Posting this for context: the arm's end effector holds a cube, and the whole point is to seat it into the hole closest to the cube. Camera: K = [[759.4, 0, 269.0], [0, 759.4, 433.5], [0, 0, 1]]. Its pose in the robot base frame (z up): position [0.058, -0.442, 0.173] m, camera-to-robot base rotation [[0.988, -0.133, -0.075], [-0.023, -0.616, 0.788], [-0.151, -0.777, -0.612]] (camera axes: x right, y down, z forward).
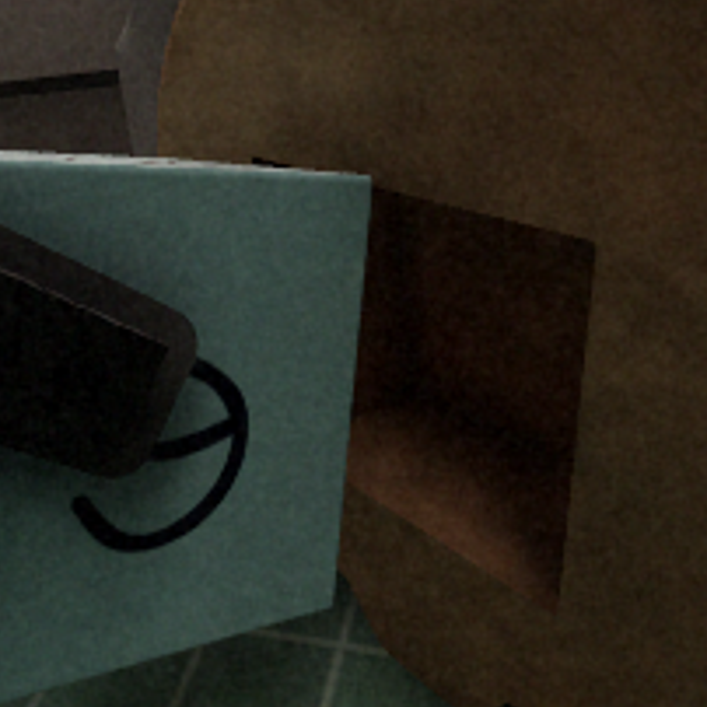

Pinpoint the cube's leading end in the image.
(247,359)
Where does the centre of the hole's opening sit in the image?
(401,382)
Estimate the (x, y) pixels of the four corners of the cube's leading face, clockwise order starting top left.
(177,159), (376,176), (334,608), (174,464)
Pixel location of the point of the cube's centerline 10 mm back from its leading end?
(199,364)
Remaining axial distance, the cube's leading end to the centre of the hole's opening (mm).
15.4 mm
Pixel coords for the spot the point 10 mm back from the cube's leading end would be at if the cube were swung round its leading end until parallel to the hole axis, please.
(205,383)
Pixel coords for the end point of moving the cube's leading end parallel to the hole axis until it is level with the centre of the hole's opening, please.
(308,326)
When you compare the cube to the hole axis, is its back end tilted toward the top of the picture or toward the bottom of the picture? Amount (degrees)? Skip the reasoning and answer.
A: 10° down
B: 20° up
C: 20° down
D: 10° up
B
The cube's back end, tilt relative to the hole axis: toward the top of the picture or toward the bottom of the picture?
up
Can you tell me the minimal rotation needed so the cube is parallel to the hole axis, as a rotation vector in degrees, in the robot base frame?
[12, -15, 9]
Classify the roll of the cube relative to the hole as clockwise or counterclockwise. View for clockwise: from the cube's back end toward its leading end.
counterclockwise
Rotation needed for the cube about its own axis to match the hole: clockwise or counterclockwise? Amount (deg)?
8° clockwise
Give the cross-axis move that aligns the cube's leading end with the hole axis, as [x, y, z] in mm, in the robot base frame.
[15.2, -20.0, -2.6]
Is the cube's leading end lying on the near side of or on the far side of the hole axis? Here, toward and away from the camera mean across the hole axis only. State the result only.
far side
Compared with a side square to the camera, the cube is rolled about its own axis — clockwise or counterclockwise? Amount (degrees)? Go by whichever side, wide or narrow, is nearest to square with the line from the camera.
17° clockwise
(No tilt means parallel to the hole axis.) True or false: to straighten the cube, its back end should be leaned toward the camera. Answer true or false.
false
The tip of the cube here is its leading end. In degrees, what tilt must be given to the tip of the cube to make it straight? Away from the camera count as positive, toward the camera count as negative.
-6°
